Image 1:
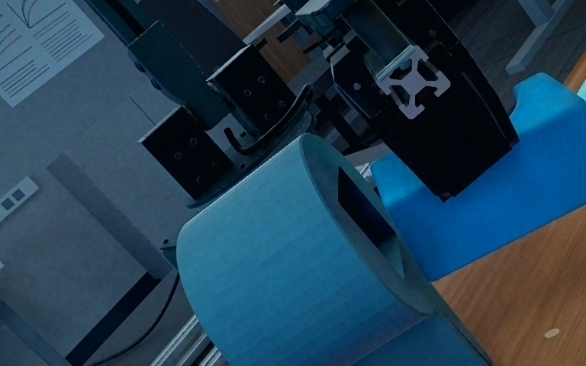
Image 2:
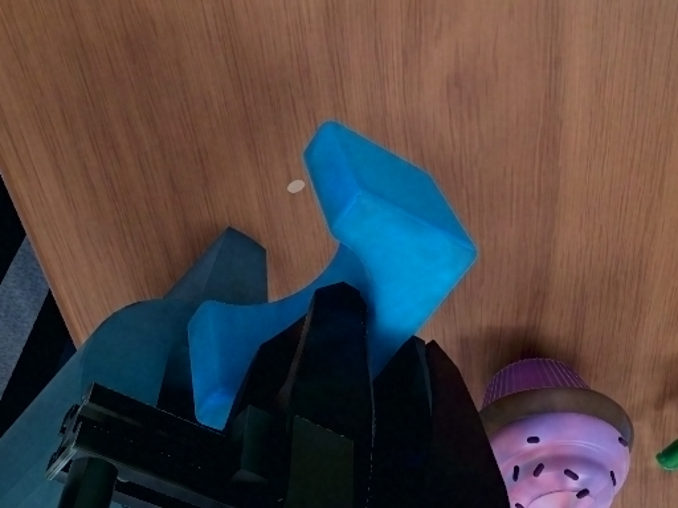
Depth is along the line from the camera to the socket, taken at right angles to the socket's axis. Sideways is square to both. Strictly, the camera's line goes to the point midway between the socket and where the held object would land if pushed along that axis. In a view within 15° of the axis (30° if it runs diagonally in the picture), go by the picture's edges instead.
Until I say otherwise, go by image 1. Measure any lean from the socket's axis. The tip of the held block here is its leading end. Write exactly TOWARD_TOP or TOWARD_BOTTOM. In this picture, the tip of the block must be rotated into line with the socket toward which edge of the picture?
TOWARD_BOTTOM

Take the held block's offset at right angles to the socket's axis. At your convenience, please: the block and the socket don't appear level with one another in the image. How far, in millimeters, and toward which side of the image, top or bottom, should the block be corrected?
Toward the top, 5 mm

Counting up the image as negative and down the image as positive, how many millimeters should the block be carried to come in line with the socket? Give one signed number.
-5 mm

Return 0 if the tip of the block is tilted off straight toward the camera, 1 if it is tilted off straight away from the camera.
0

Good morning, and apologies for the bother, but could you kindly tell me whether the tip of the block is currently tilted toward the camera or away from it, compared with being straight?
Toward

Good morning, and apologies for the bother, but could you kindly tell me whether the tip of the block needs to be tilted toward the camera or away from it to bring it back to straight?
Away
